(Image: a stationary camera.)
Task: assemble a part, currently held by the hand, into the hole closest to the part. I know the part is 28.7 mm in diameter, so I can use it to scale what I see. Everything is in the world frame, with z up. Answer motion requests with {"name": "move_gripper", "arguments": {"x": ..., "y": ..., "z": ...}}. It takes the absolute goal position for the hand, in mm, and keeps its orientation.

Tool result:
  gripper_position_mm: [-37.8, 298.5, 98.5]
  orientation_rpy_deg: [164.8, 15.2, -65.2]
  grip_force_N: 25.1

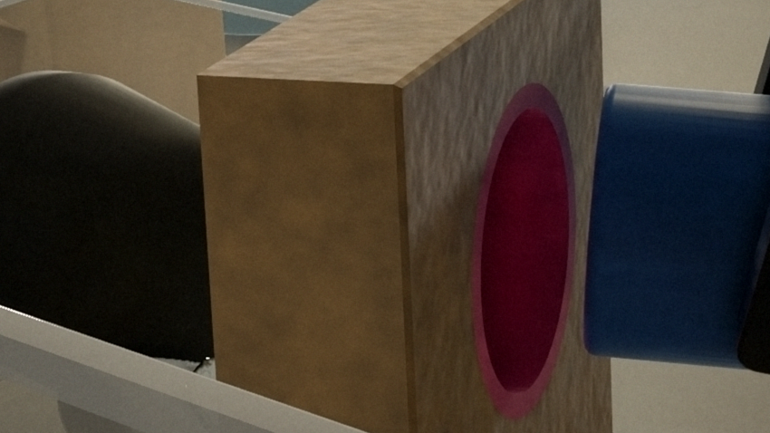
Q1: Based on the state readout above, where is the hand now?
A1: [-37.8, 298.5, 98.5]
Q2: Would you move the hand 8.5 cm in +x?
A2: {"name": "move_gripper", "arguments": {"x": 47.2, "y": 298.5, "z": 98.5}}
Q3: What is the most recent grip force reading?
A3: 25.1 N
